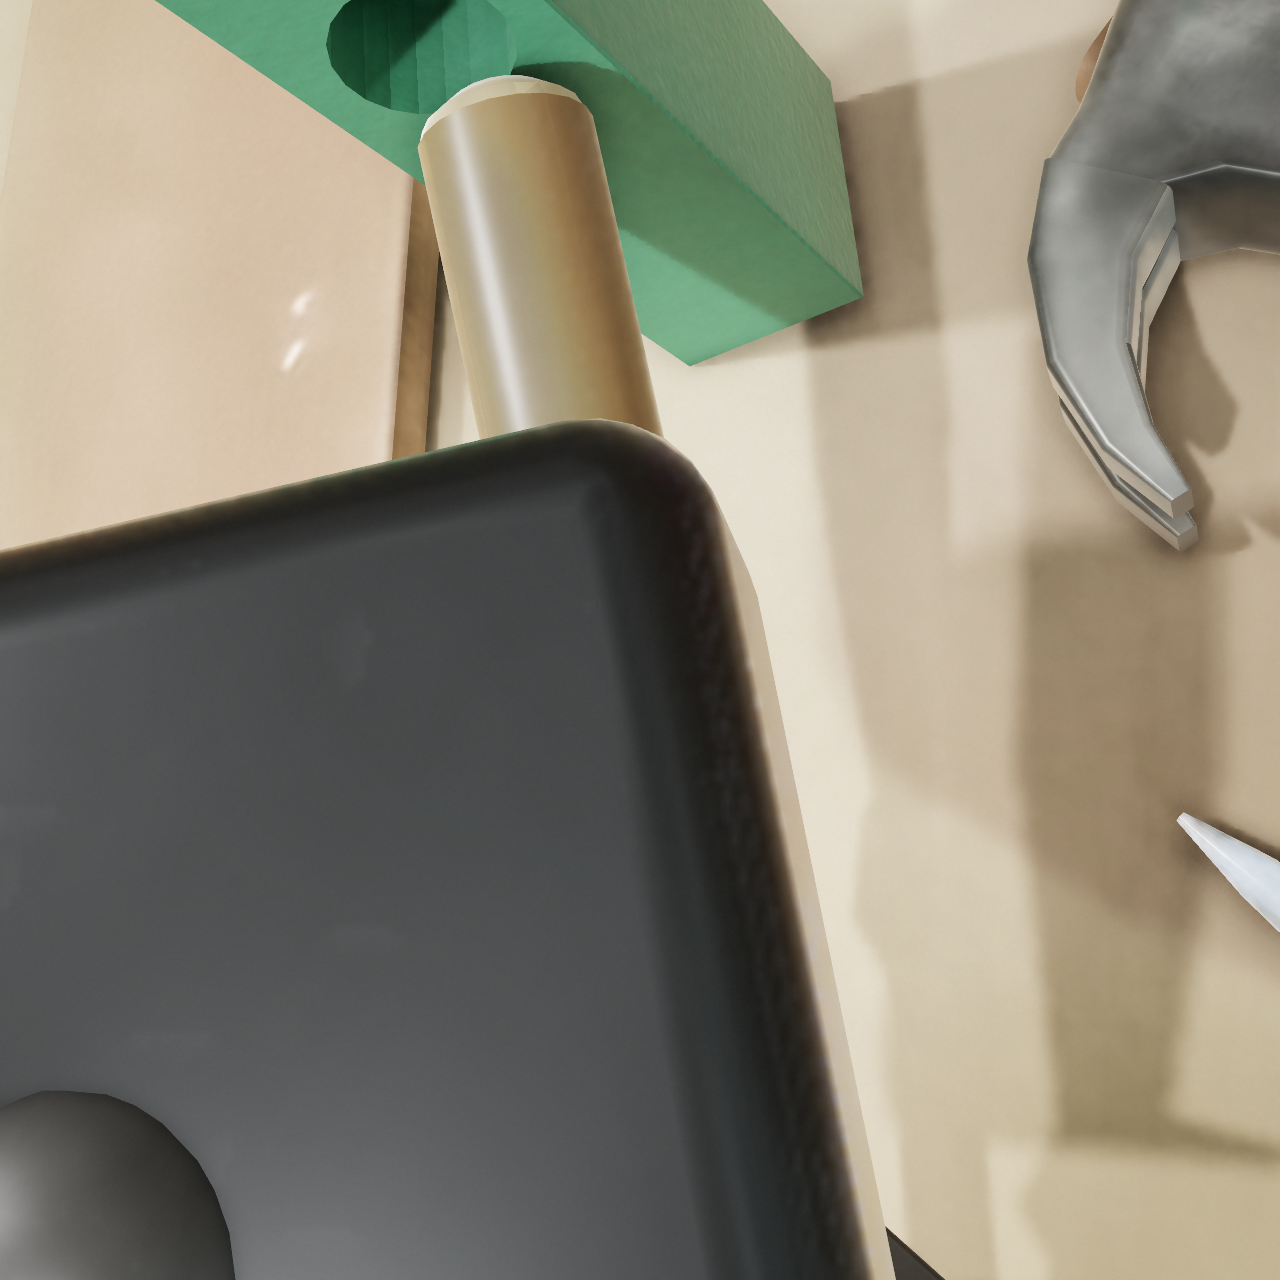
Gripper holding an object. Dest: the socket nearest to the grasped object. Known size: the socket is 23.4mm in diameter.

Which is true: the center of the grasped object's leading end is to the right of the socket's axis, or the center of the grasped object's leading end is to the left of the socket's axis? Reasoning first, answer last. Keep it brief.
Leading end at (497, 97), socket at (422, 51)
Gap along the axis ≈ 3.0 mm
Pushed straight in, it lands at (495, 78)
Its miss has a component of 71.6 px to the right
Scale that way ≈ 7.9 px/mm
Offset = 71.6 / 7.9 = 9.1 mm
Answer: right
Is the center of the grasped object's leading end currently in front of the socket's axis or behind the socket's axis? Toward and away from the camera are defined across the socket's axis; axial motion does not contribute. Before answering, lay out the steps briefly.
Leading end at (497, 97), socket at (422, 51)
Gap along the axis ≈ 3.0 mm
Pushed straight in, it lands at (495, 78)
Its miss has a component of 27.8 px away from the viewer
Scale that way ≈ 5.53 px/mm
Offset = 27.8 / 5.53 = 5.0 mm
Answer: behind
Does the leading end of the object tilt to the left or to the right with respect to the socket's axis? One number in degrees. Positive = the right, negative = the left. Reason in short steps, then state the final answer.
Leading end at (497, 97)
30 mm back along its center line: (545, 320)
If it were straight, that would be at (510, 301)
The difference has a component of 35.8 px to the right
At about 8.02 px/mm, that's 35.8 / 8.02 = 4.5 mm
Its back end leans asin(4.5 / 30) = 9° that way, so its leading end points to the left
Answer: -9
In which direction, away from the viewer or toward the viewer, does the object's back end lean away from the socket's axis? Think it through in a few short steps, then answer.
If it were straight, the object would be seen about 51° from end-on
It's seen about 64° from end-on
Its back end leans 64 - 51 = 13° away from the viewer, so its leading end points toward the viewer
Answer: away
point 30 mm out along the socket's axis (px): (432, 258)
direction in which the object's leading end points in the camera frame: [-0.21, -0.97, 0.06]
